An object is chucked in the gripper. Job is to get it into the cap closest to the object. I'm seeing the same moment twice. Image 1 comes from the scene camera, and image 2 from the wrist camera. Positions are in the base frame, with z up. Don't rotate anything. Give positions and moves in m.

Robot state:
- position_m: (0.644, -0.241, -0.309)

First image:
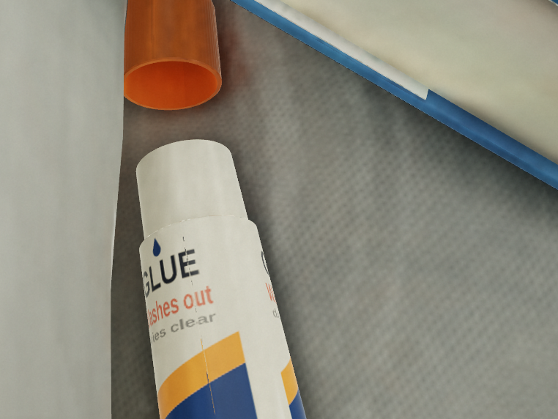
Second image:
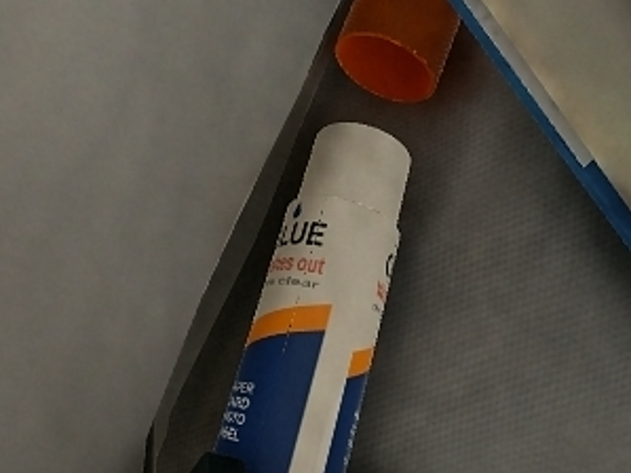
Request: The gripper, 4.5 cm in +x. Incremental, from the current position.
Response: (0.045, 0.000, 0.000)
